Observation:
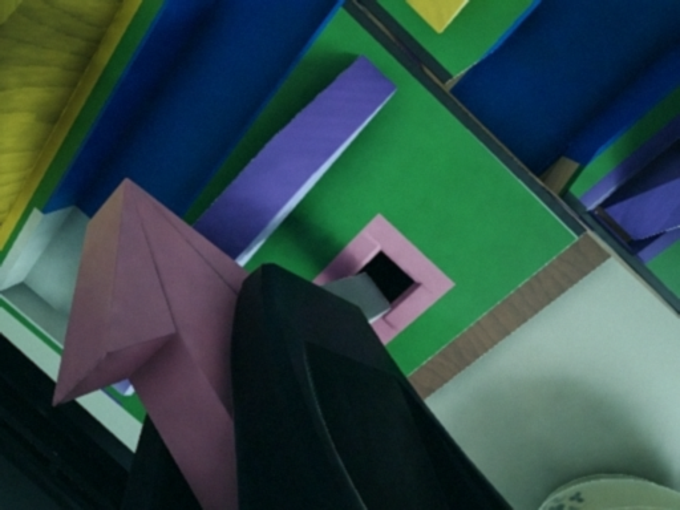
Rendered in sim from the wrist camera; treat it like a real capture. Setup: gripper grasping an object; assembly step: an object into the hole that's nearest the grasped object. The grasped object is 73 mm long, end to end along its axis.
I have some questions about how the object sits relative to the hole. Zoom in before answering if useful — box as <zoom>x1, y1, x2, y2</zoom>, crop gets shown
<zoom>270, 190, 460, 380</zoom>
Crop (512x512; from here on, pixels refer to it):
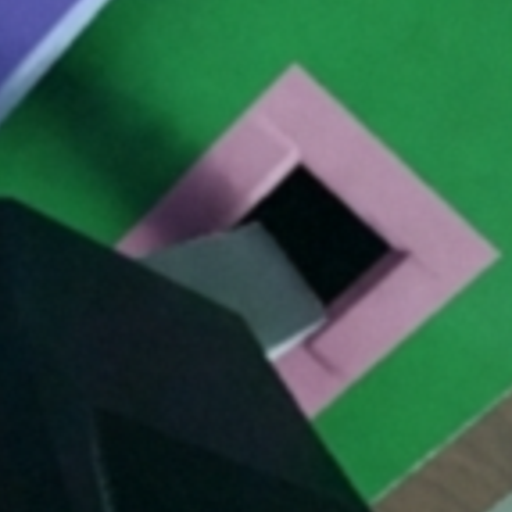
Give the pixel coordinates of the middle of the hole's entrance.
(301, 251)
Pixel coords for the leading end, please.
(265, 296)
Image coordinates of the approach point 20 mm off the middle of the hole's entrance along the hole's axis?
(270, 355)
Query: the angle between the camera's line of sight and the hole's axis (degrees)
23°
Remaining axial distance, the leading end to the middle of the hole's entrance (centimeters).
0.17 cm
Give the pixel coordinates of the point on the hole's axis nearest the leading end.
(299, 258)
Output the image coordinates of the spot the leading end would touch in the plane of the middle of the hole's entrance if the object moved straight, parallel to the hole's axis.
(267, 288)
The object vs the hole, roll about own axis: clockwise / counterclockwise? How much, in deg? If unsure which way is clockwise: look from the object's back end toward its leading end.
clockwise, 5°
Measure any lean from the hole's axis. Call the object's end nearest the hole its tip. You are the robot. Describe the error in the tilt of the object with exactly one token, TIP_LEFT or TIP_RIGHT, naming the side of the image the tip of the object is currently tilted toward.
TIP_RIGHT
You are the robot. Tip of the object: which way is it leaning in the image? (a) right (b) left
a
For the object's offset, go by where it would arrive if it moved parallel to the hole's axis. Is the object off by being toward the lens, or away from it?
Away from the lens, 4.4 mm.
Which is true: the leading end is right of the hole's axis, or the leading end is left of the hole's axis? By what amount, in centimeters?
left, 0.18 cm
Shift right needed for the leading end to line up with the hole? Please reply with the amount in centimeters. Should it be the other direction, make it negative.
+0.18
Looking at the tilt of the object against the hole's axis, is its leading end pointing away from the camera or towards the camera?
away
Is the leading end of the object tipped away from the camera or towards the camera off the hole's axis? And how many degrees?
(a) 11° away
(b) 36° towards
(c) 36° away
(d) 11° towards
a
